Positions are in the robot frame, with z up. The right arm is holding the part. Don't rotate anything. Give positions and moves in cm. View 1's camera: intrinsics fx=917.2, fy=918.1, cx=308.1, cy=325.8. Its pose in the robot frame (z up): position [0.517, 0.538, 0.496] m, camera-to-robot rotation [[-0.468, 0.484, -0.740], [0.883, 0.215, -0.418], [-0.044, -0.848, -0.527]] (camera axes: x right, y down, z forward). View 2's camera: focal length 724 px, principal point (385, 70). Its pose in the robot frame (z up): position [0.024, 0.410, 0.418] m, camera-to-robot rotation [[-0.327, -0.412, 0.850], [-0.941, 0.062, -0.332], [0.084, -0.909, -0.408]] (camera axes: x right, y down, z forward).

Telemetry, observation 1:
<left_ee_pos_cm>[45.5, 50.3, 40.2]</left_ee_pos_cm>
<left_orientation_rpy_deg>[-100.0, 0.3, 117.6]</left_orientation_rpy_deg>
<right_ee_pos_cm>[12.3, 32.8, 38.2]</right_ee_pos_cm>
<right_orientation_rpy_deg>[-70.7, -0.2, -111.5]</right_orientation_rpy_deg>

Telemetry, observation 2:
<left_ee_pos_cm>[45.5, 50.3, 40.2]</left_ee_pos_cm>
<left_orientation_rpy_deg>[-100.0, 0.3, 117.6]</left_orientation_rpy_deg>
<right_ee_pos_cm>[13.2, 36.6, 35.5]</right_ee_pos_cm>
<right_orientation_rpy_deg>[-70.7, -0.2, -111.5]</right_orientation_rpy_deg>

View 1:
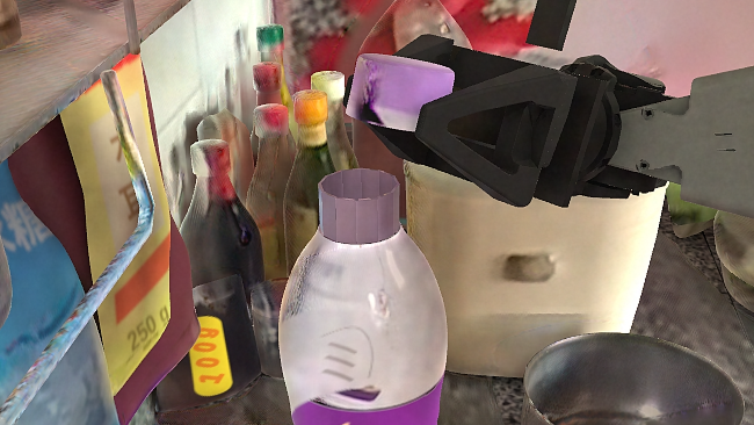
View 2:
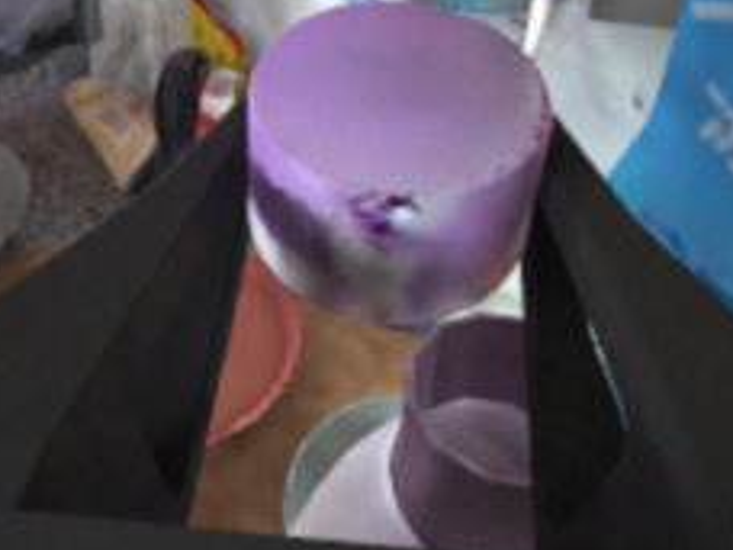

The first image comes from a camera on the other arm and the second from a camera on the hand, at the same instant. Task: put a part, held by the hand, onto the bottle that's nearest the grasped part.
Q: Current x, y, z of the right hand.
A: [13.2, 36.6, 35.5]
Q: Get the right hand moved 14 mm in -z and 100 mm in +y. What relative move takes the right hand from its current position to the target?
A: [0.0, 10.0, -1.4]
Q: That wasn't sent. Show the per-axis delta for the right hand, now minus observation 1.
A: [0.9, 3.8, -2.7]
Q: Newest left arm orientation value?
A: [-100.0, 0.3, 117.6]
